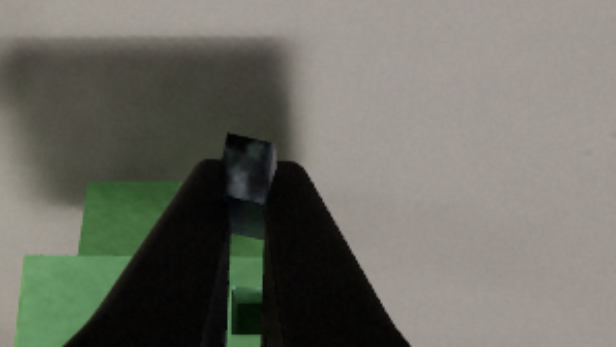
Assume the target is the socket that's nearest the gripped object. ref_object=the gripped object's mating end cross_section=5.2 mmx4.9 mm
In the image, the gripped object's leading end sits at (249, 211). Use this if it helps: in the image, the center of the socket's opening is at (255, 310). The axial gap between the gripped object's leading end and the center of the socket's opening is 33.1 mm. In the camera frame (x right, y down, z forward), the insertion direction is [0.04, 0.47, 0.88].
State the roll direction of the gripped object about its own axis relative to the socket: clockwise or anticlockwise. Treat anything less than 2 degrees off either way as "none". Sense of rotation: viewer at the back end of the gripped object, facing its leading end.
clockwise

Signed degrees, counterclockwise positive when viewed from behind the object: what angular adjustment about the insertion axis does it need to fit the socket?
+10.7

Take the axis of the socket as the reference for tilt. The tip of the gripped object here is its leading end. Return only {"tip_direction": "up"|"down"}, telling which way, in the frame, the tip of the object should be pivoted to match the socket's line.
{"tip_direction": "down"}

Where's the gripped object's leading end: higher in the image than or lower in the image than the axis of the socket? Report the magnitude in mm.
higher, 4.0 mm

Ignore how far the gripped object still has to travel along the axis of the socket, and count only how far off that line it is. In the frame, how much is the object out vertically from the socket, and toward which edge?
4.0 mm, toward the top edge

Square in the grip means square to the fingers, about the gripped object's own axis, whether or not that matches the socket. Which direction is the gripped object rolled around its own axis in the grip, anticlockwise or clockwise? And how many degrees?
clockwise, 9.6 degrees

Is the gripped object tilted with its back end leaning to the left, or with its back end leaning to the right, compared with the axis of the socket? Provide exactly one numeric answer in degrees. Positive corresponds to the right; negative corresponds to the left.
-1.2

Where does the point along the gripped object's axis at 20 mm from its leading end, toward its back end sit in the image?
(232, 172)

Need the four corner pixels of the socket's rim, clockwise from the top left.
(231, 286), (279, 287), (279, 335), (230, 334)

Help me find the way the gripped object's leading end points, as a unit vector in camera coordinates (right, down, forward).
[0.06, 0.39, 0.92]

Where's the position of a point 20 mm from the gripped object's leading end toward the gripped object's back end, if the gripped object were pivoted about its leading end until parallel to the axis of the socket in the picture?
(237, 152)

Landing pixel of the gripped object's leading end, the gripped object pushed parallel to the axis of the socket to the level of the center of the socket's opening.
(261, 276)
